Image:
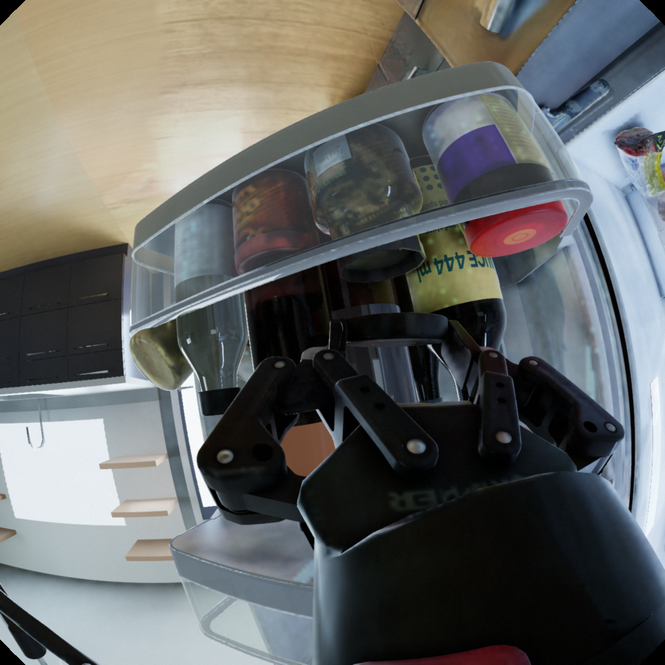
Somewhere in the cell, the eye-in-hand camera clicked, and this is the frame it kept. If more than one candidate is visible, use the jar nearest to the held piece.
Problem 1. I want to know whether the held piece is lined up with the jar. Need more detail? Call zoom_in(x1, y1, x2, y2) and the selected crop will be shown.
zoom_in(320, 210, 510, 400)
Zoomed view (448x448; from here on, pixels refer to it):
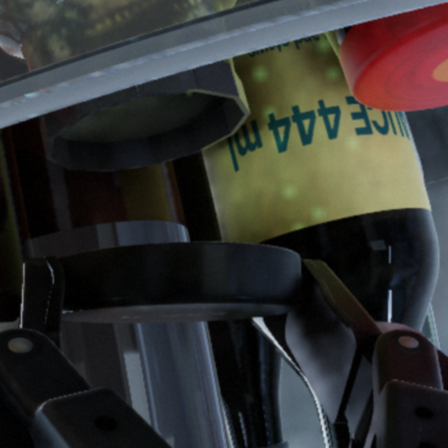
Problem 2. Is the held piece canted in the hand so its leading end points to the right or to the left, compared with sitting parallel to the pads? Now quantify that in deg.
Left, 1 deg
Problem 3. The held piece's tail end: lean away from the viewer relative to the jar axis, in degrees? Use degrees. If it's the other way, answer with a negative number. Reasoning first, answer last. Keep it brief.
If it were straight, the held piece would be seen about 81° from end-on
It's seen about 82° from end-on
Its tail end leans 82 - 81 = 1° away from the viewer, so its leading end points toward the viewer
Final answer: 1
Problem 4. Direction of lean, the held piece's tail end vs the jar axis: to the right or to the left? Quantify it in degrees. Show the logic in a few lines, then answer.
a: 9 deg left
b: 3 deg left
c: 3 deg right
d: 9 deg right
Leading end at [173, 263]
10 mm back along its center line: [175, 306]
If it were straight, that would be at [181, 305]
The difference has a component of 6.6 px to the left
At about 4.33 px/mm, that's 6.6 / 4.33 = 1.5 mm
Its tail end leans asin(1.5 / 10) = 9° that way, so its leading end points to the right
Final answer: a
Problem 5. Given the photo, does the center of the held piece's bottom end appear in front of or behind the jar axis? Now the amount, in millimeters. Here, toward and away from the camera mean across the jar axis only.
In front, 5.4 mm
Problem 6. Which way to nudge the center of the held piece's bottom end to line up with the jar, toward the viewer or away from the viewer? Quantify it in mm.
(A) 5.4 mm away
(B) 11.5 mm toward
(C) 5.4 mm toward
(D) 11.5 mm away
A
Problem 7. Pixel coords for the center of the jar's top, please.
[147, 136]
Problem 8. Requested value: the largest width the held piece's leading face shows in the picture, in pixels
253 px
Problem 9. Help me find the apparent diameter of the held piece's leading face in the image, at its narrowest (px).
37 px
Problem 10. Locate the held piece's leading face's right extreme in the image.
[299, 258]
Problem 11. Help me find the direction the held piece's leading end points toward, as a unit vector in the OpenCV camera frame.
[-0.01, -0.99, 0.11]
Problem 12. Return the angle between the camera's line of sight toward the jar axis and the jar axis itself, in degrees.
71 deg
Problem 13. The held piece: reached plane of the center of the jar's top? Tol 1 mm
No
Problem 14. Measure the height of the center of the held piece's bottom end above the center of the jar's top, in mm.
33.5 mm
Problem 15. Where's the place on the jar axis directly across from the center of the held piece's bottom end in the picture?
[175, 266]
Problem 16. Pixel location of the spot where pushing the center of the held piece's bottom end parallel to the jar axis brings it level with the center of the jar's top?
[145, 129]
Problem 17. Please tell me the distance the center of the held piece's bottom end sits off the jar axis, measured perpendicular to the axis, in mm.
5.4 mm
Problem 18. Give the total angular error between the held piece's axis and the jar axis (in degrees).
9 deg
